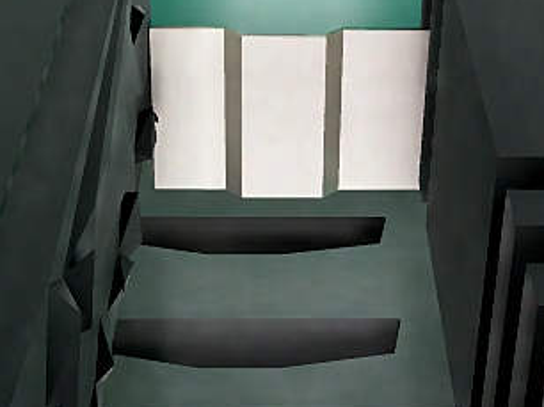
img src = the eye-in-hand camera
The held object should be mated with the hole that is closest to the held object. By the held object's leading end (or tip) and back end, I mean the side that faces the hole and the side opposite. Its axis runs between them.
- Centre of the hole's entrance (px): [253, 342]
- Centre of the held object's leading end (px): [294, 184]
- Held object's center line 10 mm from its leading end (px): [297, 28]
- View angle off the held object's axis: 58.5 degrees
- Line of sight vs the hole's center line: 50.7 degrees
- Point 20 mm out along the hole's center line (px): [253, 56]
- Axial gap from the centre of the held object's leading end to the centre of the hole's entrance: 12.0 mm
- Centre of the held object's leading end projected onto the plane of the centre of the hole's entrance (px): [292, 348]
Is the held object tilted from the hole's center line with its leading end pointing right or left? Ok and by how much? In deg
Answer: 0.1 degrees left
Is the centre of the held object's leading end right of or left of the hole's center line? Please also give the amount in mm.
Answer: 2.4 mm right
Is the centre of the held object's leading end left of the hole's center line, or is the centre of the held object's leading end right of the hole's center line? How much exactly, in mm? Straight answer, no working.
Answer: 2.4 mm right
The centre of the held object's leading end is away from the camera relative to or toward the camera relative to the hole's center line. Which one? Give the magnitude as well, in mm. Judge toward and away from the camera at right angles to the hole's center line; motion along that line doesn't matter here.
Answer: 0.5 mm toward
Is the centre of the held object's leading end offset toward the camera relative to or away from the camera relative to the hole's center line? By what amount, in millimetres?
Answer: 0.5 mm toward
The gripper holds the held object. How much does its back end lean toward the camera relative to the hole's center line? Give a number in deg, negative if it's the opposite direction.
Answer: -0.7
